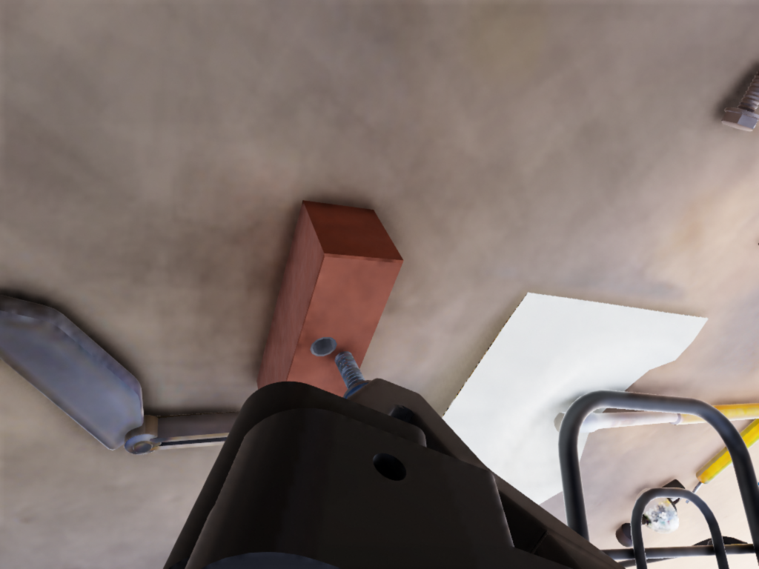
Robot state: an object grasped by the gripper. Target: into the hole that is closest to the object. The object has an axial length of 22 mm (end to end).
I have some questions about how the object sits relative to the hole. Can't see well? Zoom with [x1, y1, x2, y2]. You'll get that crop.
[290, 320, 390, 420]
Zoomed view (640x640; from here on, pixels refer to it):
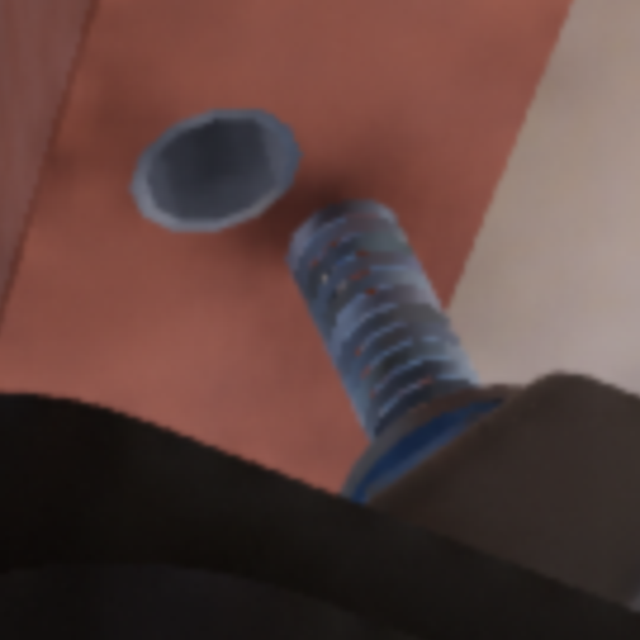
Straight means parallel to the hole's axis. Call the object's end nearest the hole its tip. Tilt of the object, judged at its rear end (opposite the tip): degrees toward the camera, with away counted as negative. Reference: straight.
6.5°
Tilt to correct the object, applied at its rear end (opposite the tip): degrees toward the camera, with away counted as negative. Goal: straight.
-6.5°
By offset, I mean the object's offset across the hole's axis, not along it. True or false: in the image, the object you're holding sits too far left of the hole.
False
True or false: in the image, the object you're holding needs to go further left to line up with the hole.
True
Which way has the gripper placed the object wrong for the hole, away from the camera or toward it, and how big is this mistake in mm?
Away from the camera, 6 mm.
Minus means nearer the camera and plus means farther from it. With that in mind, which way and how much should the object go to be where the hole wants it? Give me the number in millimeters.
-6 mm
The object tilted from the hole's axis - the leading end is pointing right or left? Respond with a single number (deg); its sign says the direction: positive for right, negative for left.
-4.4
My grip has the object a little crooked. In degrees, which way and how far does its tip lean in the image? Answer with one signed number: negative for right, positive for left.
4.4°
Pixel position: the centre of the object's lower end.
[344, 247]
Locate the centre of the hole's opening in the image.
[216, 170]
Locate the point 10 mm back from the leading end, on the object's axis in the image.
[411, 383]
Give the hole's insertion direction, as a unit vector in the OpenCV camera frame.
[-0.31, -0.61, 0.73]
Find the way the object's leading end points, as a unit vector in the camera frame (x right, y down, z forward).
[-0.36, -0.50, 0.79]
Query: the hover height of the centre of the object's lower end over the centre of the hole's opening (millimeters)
2
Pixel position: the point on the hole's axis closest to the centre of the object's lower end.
[226, 202]
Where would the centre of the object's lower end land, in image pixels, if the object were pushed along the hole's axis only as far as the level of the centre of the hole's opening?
[333, 215]
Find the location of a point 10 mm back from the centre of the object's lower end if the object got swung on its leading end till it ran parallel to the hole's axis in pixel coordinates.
[400, 405]
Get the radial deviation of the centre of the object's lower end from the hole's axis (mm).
7
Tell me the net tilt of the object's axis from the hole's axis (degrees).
7.8
